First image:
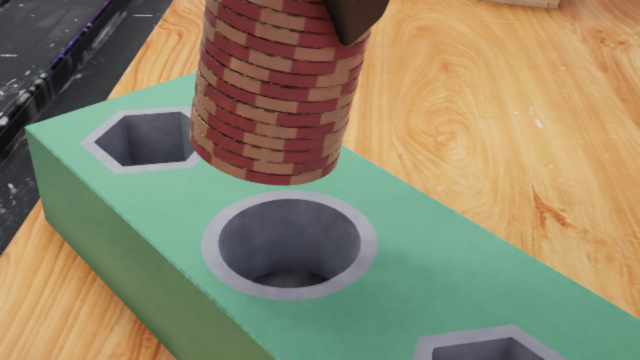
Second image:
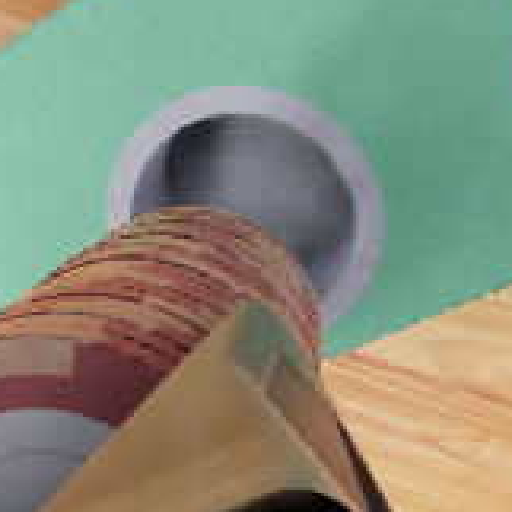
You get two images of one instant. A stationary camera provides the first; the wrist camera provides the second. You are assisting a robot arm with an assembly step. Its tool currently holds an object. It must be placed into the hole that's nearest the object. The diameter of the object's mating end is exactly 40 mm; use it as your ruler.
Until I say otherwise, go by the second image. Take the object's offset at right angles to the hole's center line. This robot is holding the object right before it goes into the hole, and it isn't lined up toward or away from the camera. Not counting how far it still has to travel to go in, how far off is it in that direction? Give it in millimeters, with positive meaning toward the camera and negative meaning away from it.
-7 mm
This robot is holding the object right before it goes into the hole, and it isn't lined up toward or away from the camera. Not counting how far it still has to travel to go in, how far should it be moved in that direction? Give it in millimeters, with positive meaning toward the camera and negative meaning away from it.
+7 mm
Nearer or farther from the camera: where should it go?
nearer
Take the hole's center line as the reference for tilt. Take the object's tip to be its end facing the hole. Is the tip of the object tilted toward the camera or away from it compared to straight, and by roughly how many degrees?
Away from the camera, 10°
